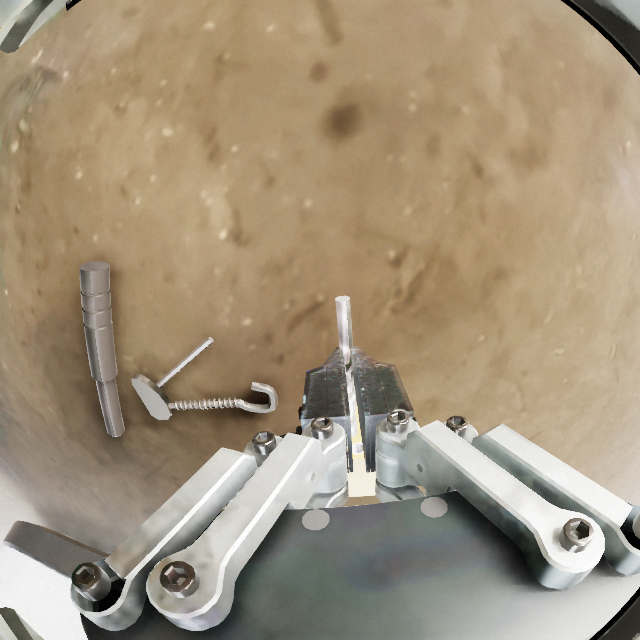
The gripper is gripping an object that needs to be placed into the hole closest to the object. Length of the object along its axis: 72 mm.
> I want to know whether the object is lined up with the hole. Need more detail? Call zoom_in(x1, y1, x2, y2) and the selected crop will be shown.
zoom_in(300, 350, 420, 470)
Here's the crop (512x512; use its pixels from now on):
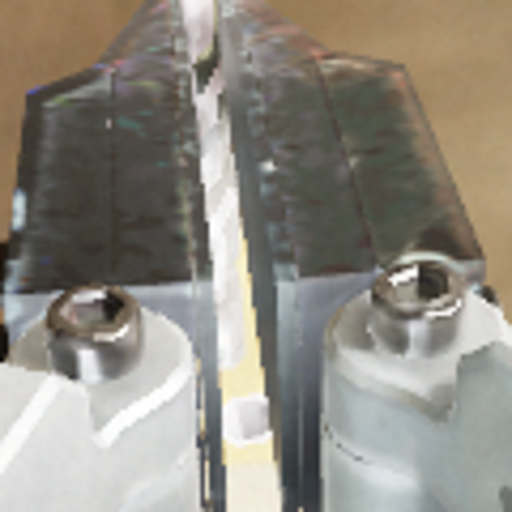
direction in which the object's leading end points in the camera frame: [0.10, 0.89, 0.44]
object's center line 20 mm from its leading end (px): [213, 226]
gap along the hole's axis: 18 mm
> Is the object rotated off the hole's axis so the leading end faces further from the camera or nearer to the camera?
further
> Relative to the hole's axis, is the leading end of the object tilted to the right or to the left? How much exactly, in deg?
6° left
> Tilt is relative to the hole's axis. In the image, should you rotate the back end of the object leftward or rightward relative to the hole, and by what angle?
Leftward, 6°
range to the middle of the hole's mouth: 18.1 cm
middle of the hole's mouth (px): [248, 419]
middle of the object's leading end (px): [221, 353]
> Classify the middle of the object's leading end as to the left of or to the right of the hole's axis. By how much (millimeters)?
1 mm left
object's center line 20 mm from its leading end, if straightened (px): [193, 223]
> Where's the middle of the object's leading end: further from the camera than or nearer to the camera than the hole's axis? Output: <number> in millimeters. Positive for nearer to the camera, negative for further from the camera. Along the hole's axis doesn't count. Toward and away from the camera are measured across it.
5
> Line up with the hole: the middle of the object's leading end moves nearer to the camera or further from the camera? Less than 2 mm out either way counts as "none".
further
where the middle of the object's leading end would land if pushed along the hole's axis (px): [242, 450]
